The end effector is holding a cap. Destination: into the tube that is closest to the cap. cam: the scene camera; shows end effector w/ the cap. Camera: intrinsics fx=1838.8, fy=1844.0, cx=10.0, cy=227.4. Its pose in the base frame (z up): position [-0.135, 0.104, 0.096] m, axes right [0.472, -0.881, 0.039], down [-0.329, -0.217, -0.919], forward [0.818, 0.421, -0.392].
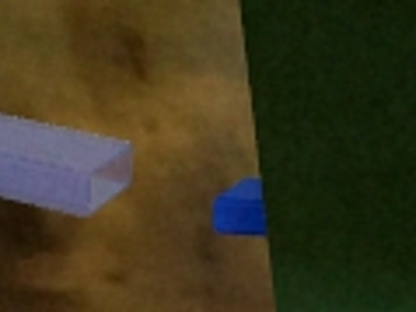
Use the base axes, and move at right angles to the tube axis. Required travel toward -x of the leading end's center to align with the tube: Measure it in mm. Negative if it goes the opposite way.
0.1
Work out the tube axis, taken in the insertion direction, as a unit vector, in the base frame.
[0.00, 1.00, 0.00]
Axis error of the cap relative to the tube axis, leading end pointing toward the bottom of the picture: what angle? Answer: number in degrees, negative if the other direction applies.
9
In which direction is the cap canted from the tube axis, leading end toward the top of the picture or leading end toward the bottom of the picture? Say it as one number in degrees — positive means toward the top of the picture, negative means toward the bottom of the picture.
-9
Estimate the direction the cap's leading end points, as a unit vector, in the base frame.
[-0.04, 0.99, -0.15]
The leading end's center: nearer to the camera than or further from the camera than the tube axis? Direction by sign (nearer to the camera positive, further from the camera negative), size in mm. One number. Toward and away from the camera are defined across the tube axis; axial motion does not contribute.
-0.1
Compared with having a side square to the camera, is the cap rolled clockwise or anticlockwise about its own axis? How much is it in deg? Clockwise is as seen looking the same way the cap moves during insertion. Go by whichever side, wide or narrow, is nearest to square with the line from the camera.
anticlockwise, 15°
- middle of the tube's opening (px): [110, 179]
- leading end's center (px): [229, 204]
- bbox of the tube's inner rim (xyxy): [88, 147, 132, 212]
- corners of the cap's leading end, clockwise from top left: [211, 198], [245, 175], [245, 210], [212, 234]
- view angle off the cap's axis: 70°
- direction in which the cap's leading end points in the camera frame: [-0.89, -0.06, 0.44]
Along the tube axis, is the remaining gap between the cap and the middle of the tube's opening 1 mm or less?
no
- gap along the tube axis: 12.5 mm
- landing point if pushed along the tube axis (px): [111, 177]
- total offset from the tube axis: 0.2 mm
